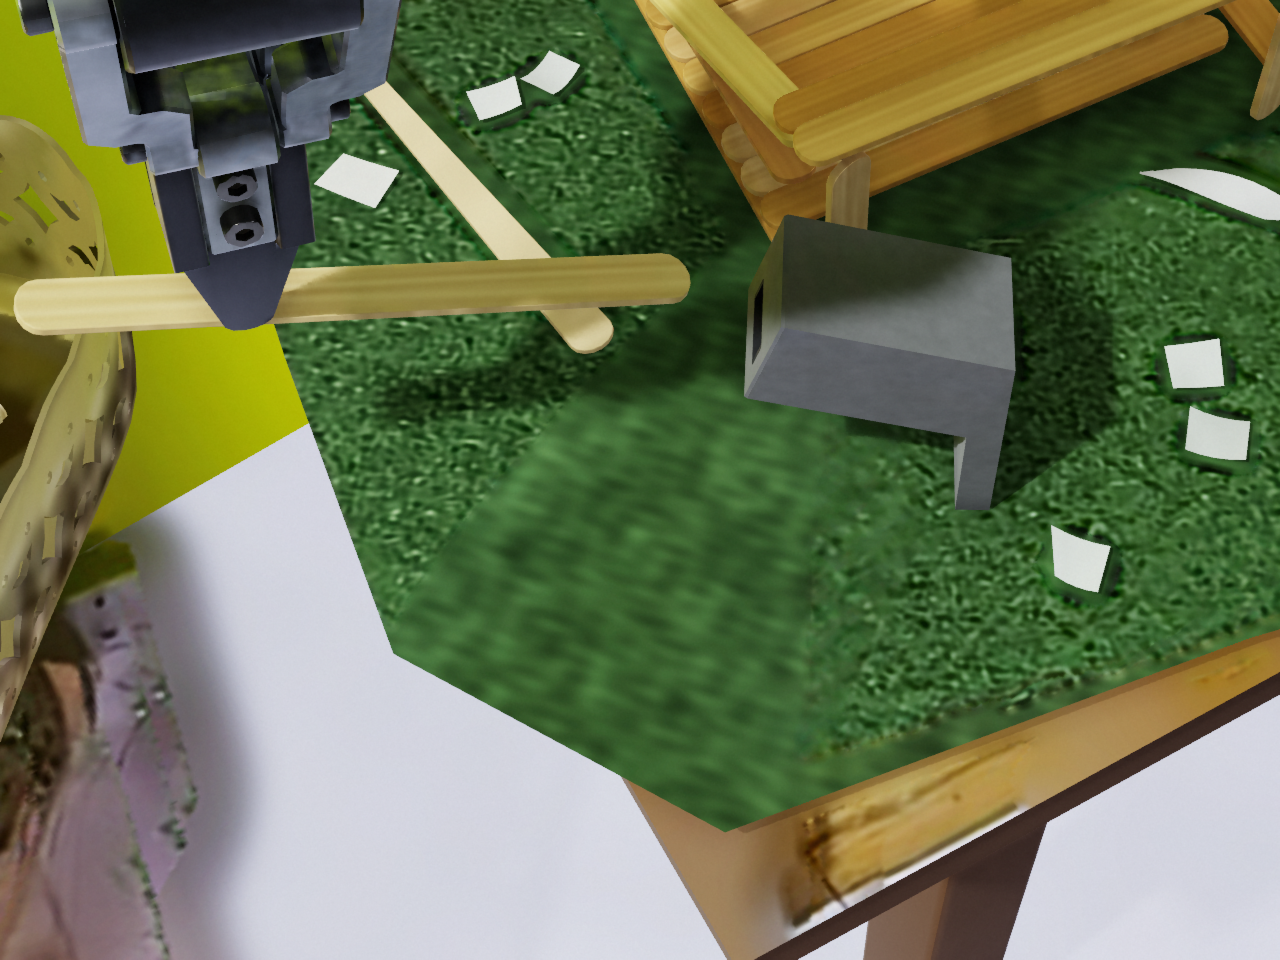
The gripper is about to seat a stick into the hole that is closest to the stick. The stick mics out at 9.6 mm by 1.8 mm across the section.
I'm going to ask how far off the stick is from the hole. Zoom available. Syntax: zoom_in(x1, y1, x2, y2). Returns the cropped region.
zoom_in(450, 150, 810, 510)
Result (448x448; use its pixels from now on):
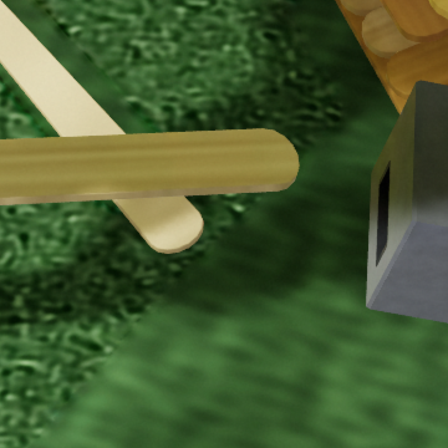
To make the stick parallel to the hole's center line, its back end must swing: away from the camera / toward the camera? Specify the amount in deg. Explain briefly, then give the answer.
If it were straight, the stick would be seen about 80° from end-on
It's seen about 68° from end-on
Its back end leans 80 - 68 = 12° toward the camera, so its leading end points away from the camera
Answer: away, 12 degrees
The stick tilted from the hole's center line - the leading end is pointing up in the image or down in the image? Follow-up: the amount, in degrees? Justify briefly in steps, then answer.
Leading end at (296, 158)
30 mm back along its center line: (86, 168)
If it were straight, that would be at (80, 117)
The difference has a component of 48.5 px down in the image
At about 7.53 px/mm, that's 48.5 / 7.53 = 6.4 mm
Its back end leans asin(6.4 / 30) = 12° that way, so its leading end points up in the image
Answer: up, 12 degrees
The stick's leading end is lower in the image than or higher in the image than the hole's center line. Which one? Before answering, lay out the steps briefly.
Leading end at (296, 158), hole at (383, 213)
Gap along the axis ≈ 13.2 mm
Pushed straight in, it lands at (389, 176)
Its miss has a component of 37.9 px up in the image
Scale that way ≈ 7.32 px/mm
Offset = 37.9 / 7.32 = 5.2 mm
Answer: higher
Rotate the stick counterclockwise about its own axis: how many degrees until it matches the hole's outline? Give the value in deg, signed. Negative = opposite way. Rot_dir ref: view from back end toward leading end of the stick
-4
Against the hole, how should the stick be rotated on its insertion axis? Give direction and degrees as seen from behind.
Clockwise 4°
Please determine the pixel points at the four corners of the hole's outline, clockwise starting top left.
(389, 164), (386, 242), (376, 262), (379, 185)
